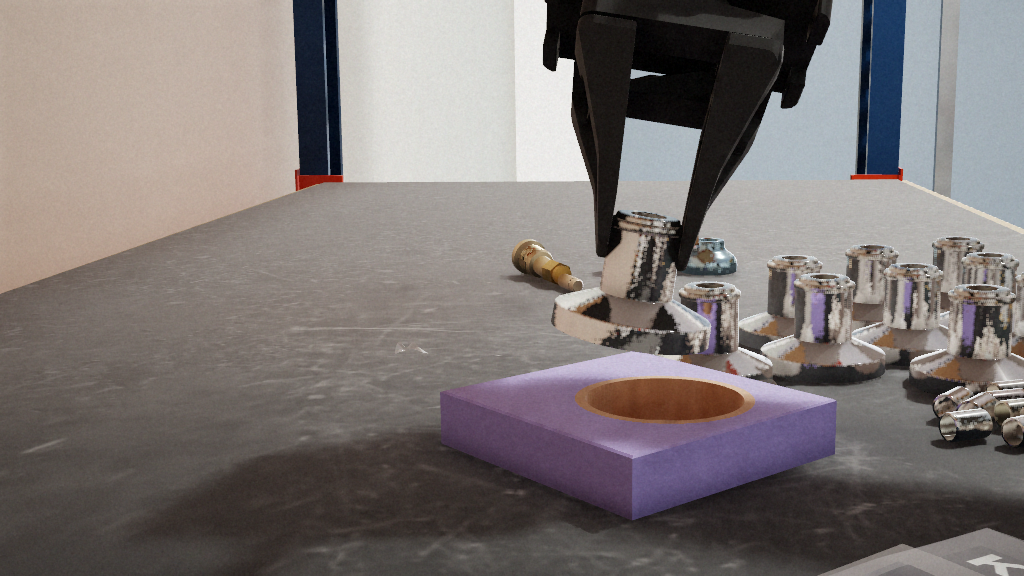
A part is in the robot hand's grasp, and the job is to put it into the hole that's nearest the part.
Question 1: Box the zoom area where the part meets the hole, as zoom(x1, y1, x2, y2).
zoom(370, 60, 820, 510)
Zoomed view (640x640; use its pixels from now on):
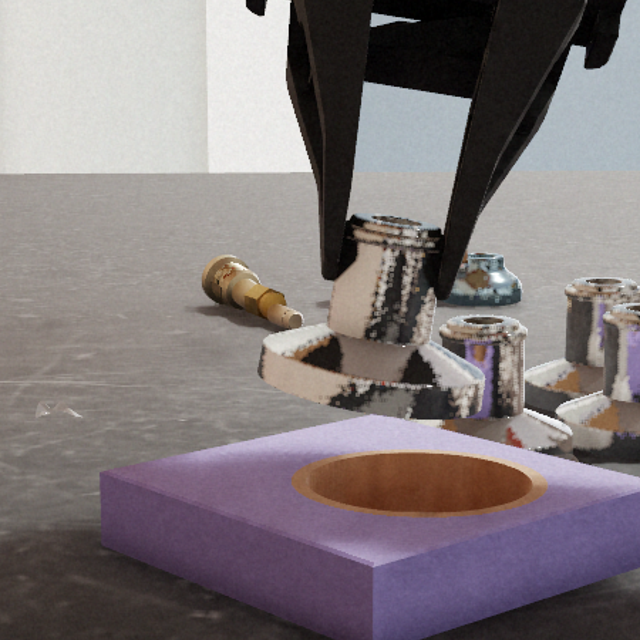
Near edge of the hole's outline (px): (420, 512)
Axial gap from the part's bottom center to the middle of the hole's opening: 0.0249 m
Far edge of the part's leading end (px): (370, 366)
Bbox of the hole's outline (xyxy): [306, 452, 532, 512]

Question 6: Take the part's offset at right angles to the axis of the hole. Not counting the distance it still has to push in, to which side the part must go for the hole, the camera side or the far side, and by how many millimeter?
To the far side, 4.4 mm.

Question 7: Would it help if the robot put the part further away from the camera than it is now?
Yes
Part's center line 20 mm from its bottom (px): (381, 311)

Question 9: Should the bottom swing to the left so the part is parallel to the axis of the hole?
No

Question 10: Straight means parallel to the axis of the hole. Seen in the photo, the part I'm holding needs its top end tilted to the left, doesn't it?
Yes
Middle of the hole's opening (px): (418, 480)

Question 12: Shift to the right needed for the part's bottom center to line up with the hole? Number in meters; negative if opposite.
0.0127
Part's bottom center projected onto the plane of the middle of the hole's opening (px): (368, 484)
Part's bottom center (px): (368, 388)
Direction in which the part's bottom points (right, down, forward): [-0.15, 0.97, 0.19]
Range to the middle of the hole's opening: 44.1 cm
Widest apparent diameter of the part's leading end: 226 px
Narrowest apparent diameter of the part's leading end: 48 px
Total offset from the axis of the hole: 0.0134 m
